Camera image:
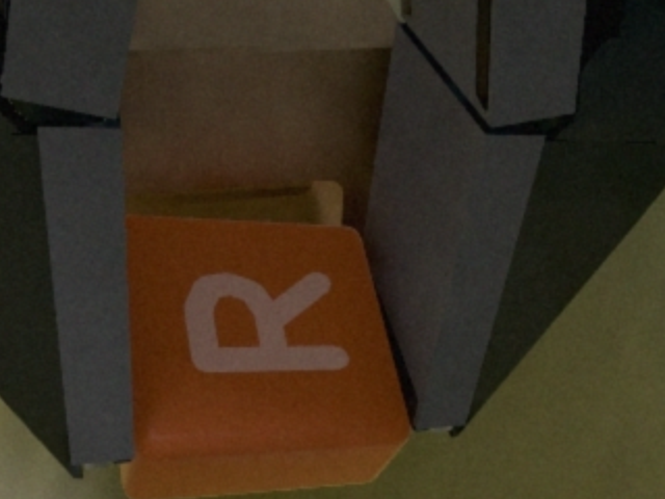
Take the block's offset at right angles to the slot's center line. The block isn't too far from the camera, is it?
No, it isn't.
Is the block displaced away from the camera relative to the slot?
No
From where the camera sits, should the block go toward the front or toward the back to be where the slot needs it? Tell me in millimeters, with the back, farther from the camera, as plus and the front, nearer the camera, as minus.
+3.3 mm
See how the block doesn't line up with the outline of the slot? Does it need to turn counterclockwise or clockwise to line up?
counterclockwise
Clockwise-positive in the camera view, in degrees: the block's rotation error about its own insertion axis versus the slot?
13°
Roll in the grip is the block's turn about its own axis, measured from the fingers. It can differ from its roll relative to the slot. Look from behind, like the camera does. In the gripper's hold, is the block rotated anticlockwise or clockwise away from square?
It's rotated clockwise by 7 degrees.
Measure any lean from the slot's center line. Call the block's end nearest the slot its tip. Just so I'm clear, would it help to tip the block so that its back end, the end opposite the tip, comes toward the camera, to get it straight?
Yes
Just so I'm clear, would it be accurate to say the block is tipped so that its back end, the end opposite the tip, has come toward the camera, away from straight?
No
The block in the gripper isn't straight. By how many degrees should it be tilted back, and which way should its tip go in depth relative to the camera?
15°, tip away from the camera
